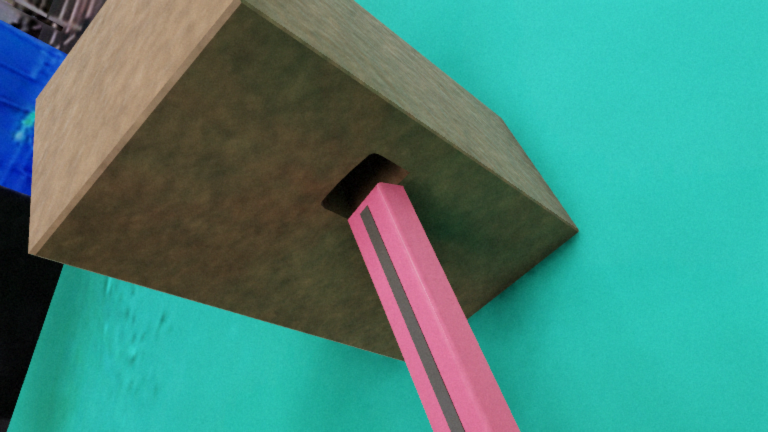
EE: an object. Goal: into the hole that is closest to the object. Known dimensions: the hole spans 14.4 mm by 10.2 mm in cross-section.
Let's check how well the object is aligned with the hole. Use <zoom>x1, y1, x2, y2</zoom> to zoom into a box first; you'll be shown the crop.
<zoom>190, 100, 490, 400</zoom>
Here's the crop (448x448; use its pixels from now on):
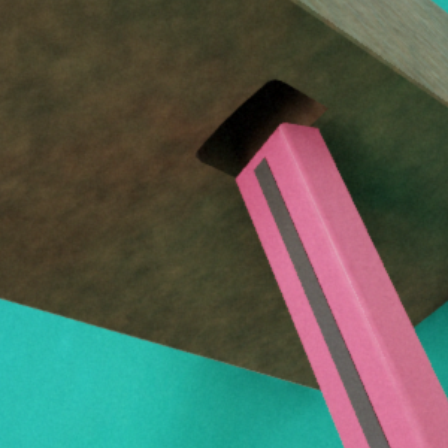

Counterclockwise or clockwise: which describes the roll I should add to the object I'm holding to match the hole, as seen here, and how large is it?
Clockwise, 14°.

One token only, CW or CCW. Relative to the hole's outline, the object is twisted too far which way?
CCW

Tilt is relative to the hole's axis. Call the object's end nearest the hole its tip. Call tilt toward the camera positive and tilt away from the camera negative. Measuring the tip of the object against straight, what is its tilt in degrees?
+8°

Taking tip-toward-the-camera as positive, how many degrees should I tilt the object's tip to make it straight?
-8 degrees

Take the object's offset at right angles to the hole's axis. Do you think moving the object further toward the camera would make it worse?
No

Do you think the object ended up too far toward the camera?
No

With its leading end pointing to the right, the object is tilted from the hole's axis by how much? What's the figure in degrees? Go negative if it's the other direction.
0

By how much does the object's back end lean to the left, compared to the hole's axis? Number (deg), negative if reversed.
0
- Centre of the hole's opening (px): (259, 132)
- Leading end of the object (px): (274, 153)
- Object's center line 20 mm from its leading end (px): (336, 294)
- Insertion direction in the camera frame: [-0.31, -0.70, 0.64]
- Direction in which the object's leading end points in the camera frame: [-0.34, -0.77, 0.54]
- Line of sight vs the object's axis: 56°
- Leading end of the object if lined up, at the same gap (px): (266, 147)
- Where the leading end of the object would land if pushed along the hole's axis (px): (267, 138)
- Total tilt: 8°
